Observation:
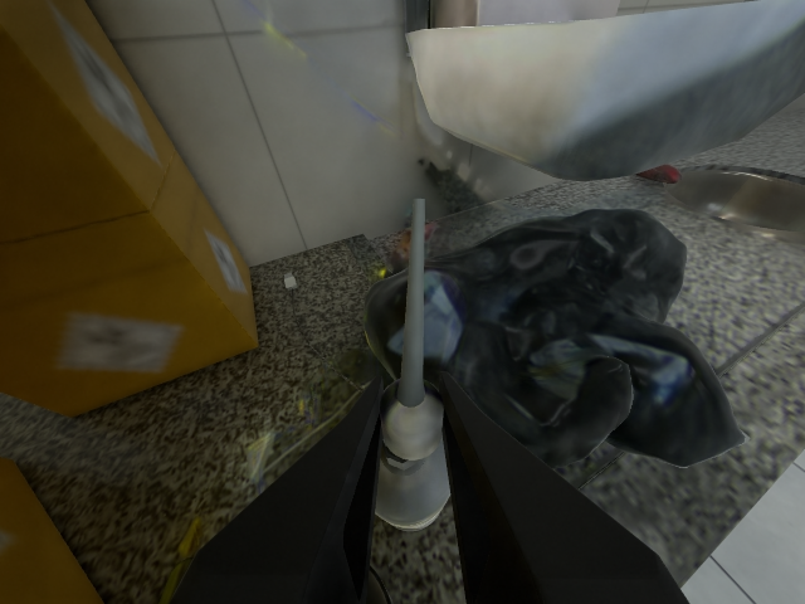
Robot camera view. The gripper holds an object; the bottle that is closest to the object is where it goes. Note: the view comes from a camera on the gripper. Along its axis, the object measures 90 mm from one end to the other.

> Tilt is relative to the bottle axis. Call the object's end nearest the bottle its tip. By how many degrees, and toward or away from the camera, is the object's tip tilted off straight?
13 degrees, toward the camera.

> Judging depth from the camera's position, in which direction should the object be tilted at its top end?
Toward the camera's position

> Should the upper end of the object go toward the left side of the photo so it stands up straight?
Yes

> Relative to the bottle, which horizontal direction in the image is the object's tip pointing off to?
Left

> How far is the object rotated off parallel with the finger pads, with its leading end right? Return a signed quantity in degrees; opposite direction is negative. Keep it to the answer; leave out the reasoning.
1
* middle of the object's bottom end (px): (412, 429)
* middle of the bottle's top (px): (401, 438)
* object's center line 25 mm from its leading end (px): (410, 391)
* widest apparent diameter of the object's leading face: 59 px
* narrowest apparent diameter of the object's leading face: 57 px
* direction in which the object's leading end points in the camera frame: [0.04, 0.83, 0.55]
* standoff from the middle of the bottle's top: 11.5 mm
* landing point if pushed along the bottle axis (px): (412, 437)
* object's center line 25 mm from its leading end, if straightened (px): (410, 406)
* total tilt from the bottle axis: 13 degrees
